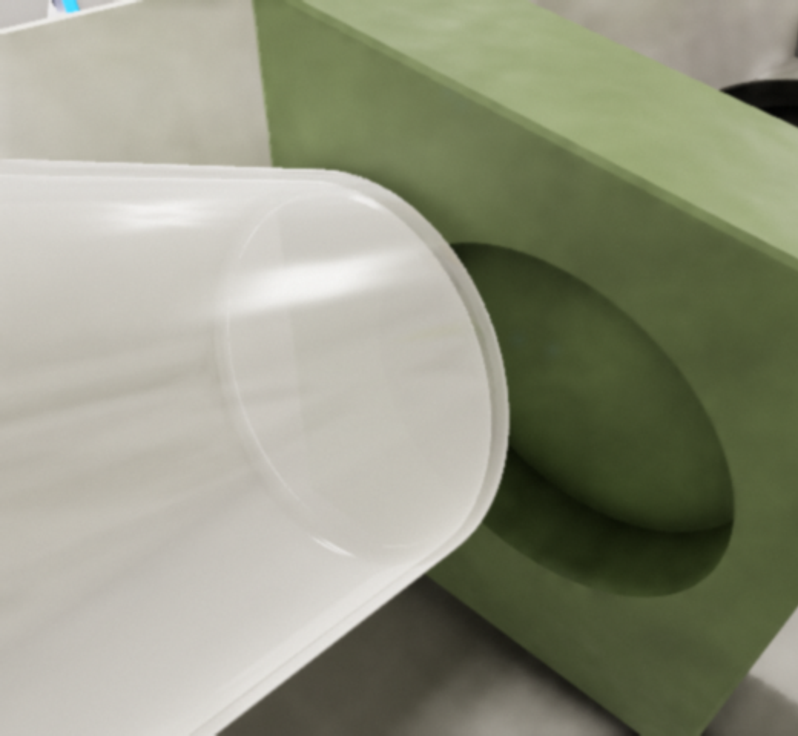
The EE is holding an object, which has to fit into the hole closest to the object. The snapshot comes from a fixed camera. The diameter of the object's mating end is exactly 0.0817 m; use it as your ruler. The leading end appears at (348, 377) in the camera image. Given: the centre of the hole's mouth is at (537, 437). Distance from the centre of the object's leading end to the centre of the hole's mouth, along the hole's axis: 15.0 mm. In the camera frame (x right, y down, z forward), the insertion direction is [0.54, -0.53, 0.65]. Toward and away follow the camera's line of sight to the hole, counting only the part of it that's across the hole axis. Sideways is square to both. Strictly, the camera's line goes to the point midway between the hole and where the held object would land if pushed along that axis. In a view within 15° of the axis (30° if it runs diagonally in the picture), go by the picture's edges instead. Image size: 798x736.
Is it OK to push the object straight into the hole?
Not yet. Tilt the object's back end 12 deg down in the image and 16 deg away from the camera, pivoting on its leading end. Shift the object 33.3 mm down in the image and 13.7 mm towards the camera. Then slide it straight in.
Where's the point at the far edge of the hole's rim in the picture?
(451, 492)
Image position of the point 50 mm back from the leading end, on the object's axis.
(90, 462)
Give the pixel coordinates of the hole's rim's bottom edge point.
(674, 593)
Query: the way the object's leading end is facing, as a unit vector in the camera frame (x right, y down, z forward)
[0.51, -0.24, 0.83]
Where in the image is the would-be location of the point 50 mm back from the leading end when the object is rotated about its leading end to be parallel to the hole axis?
(113, 549)
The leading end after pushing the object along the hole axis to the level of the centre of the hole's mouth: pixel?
(401, 338)
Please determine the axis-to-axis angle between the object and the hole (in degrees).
20 deg
